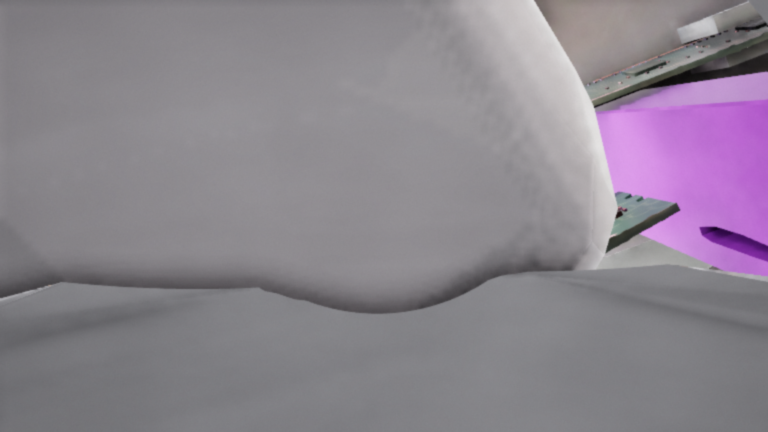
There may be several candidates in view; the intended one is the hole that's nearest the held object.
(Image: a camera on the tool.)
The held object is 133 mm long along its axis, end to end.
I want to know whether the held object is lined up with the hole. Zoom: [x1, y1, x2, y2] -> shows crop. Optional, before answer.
[508, 60, 768, 320]
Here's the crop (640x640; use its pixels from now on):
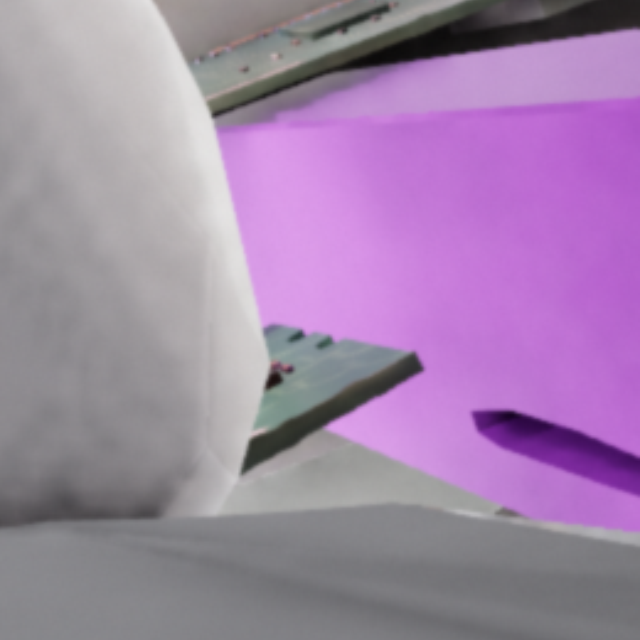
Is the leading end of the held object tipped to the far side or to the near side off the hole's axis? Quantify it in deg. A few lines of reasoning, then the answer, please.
If it were straight, the held object would be seen about 73° from end-on
It's seen about 73° from end-on
Its rear end leans 73 - 73 = 0°
Answer: 0°
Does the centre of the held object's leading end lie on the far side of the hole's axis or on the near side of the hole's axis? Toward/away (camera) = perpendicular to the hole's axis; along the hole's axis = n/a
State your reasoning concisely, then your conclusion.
Leading end at (340, 342), hole at (558, 447)
Gap along the axis ≈ 11.9 mm
Pushed straight in, it lands at (471, 293)
Its miss has a component of 16.1 px to the far side
Scale that way ≈ 4.62 px/mm
Offset = 16.1 / 4.62 = 3.5 mm
Answer: Far side
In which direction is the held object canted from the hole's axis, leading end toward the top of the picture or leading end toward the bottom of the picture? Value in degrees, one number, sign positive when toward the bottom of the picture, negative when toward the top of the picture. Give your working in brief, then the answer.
Leading end at (340, 342)
10 mm back along its center line: (239, 399)
If it were straight, that would be at (231, 384)
The difference has a component of 17.6 px toward the bottom of the picture
At about 11.54 px/mm, that's 17.6 / 11.54 = 1.5 mm
Its rear end leans asin(1.5 / 10) = 9° that way, so its leading end points toward the top of the picture
Answer: -9
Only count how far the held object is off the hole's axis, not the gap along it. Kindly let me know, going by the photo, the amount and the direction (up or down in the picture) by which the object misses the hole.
Up, 14.6 mm
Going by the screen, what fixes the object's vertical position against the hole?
Bring it lower
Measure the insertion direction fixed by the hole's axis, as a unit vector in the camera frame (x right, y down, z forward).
[0.93, -0.36, -0.06]
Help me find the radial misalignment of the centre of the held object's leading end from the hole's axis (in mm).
15.0
